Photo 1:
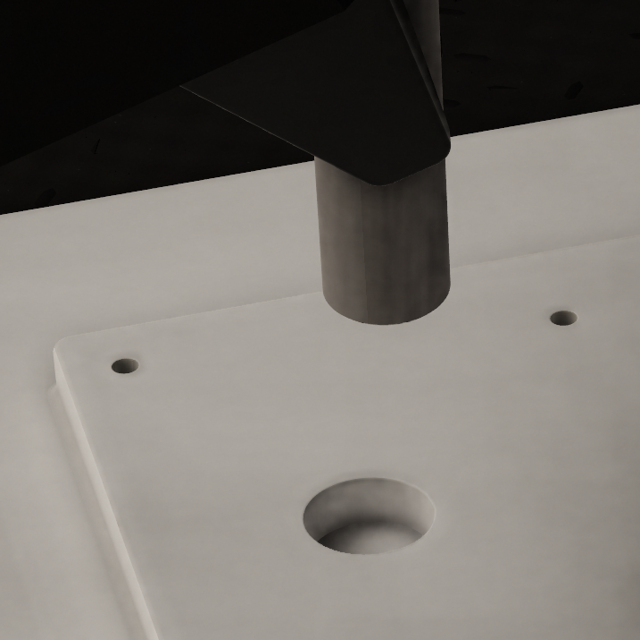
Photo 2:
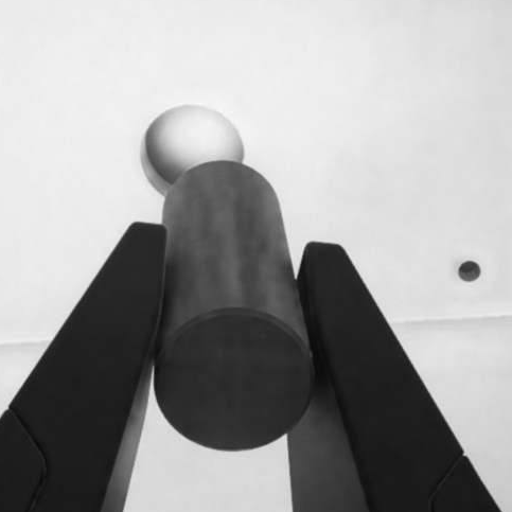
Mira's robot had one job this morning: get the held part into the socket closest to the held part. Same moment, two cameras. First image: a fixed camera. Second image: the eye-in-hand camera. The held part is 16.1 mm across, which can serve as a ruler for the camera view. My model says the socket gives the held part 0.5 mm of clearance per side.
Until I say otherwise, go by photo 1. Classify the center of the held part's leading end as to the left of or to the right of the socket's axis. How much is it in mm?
right, 3.9 mm
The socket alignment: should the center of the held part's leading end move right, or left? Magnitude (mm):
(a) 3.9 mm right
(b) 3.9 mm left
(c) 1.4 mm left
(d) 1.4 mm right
b
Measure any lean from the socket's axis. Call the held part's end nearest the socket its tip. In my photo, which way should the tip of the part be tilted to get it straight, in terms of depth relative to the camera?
Toward the camera
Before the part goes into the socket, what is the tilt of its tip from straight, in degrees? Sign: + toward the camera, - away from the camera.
-5°
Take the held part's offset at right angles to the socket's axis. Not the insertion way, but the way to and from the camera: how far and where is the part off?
6.4 mm too close to the camera
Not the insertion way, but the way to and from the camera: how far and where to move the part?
6.4 mm farther from the camera
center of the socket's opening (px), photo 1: (369, 514)
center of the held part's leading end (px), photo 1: (386, 288)
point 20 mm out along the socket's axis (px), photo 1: (361, 388)
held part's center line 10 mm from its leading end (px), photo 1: (383, 224)
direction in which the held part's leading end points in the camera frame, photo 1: [0.06, 0.78, 0.62]
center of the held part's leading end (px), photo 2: (221, 216)
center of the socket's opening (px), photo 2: (192, 155)
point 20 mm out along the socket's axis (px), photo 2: (182, 193)
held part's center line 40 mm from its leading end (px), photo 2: (231, 343)
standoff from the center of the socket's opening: 39.2 mm
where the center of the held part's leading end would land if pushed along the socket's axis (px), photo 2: (234, 137)
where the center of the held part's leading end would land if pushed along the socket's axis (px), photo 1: (400, 541)
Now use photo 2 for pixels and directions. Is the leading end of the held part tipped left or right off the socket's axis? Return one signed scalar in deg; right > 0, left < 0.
-5
